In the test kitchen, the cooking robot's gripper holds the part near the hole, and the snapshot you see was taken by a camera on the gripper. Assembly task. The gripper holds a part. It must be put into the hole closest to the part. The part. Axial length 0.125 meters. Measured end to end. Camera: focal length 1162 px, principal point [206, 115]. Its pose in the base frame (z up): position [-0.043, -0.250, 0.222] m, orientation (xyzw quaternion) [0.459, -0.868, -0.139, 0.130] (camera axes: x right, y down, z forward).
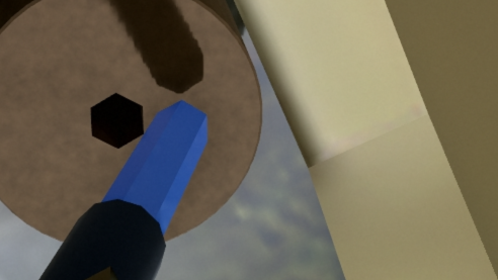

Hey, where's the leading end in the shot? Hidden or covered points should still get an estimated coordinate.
[182, 127]
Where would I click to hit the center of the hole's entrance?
[117, 121]
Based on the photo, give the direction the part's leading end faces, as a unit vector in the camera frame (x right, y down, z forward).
[0.16, -0.32, 0.94]
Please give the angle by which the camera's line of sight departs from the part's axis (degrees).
22 degrees
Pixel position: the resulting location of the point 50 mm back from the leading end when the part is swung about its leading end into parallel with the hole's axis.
[214, 277]
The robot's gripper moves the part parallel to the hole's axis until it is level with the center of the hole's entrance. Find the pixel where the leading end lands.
[175, 96]
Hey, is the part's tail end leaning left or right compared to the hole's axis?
Left
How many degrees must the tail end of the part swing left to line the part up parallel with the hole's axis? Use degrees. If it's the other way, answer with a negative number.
-14
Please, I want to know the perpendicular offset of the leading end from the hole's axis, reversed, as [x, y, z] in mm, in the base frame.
[2.1, 10.9, 0.0]
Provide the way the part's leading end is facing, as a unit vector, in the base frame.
[-0.18, -0.19, -0.97]
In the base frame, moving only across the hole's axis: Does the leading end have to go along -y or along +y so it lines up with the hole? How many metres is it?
+y, 0.0109 m
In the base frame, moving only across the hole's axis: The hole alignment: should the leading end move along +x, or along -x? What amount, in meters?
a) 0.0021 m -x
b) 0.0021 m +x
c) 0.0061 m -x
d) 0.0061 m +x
b
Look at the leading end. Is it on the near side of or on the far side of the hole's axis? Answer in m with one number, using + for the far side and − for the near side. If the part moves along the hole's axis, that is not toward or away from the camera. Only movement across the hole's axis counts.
-0.0030
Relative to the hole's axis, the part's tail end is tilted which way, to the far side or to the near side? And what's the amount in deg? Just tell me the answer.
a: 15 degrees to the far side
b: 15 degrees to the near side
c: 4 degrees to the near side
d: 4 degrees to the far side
c
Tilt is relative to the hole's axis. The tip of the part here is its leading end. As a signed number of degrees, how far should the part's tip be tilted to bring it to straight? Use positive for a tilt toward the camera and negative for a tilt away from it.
+4°
